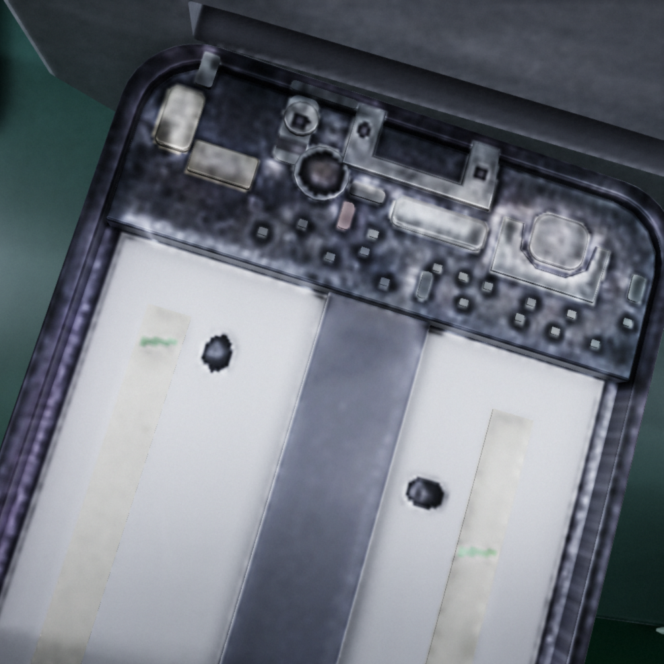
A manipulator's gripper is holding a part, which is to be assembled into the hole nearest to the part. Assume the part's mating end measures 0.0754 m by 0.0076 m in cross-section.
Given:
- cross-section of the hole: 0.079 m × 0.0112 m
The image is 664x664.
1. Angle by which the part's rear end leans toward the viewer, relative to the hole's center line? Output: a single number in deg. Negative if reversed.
+4

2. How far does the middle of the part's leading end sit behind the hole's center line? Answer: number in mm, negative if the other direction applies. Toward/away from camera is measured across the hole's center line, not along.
+1.4

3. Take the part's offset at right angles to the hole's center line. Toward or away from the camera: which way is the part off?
Away from the camera

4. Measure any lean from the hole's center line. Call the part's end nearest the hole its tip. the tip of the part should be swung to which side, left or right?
left

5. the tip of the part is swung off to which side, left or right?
right

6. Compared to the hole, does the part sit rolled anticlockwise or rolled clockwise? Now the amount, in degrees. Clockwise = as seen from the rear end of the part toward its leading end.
0 degrees
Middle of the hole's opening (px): (484, 106)
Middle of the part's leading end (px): (421, 125)
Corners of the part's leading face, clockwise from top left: (181, 32), (662, 191), (634, 207), (185, 59)
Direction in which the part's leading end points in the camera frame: [0.28, -0.95, 0.12]
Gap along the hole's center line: 3.8 mm
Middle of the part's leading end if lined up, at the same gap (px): (477, 133)
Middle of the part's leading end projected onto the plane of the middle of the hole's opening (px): (428, 98)
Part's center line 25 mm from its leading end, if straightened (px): (375, 304)
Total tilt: 4 degrees
